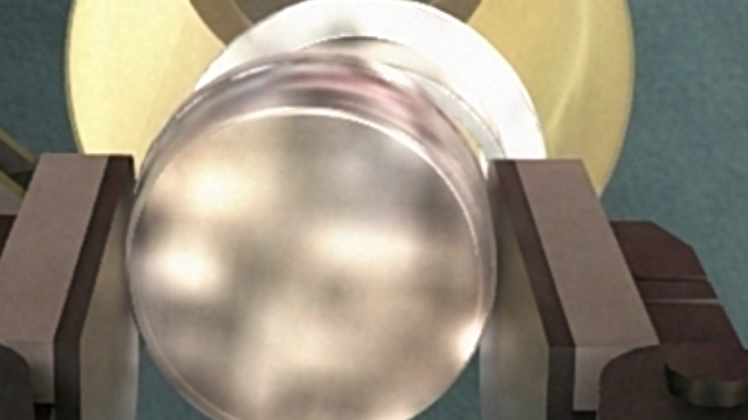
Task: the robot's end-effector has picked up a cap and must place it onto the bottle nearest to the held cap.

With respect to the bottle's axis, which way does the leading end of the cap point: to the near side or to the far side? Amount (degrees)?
Near side, 2 degrees
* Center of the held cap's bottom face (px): (311, 224)
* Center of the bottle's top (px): (361, 215)
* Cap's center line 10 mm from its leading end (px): (310, 265)
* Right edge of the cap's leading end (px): (491, 211)
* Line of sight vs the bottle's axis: 15 degrees
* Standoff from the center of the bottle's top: 4 mm
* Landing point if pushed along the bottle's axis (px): (310, 212)
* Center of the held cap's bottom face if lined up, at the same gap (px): (363, 227)
